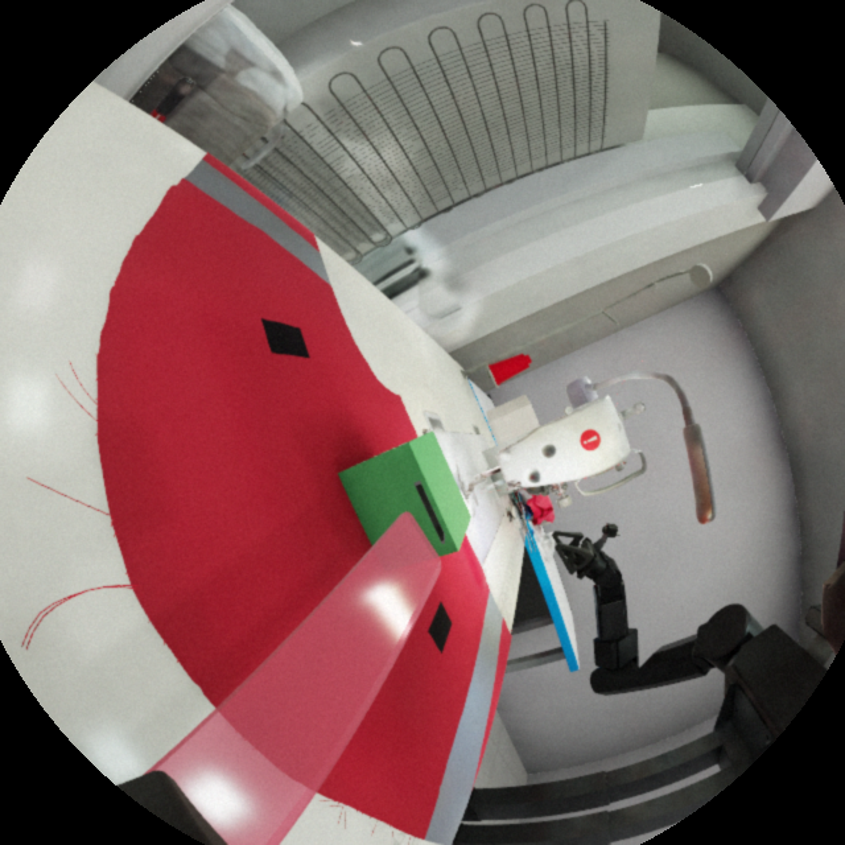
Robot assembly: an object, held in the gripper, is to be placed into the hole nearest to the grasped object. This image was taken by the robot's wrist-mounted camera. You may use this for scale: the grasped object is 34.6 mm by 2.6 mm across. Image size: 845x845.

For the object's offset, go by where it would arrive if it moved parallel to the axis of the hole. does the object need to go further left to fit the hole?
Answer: yes
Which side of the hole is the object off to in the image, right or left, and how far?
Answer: Right, 4.1 mm
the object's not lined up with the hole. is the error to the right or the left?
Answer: to the right
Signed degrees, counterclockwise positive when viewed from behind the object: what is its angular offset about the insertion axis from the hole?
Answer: +6
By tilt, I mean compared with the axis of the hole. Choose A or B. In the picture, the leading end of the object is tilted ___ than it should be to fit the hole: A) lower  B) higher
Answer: B
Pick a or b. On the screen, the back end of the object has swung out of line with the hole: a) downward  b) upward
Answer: a
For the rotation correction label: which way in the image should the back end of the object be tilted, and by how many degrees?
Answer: Right, 2°
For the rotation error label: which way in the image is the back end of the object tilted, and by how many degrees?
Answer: Left, 2°
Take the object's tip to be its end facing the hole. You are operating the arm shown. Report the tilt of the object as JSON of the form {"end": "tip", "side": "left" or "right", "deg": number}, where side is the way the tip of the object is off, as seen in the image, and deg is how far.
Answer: {"end": "tip", "side": "right", "deg": 2}
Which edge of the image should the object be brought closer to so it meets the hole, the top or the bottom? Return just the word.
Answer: top
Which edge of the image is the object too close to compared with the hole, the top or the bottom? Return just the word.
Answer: bottom
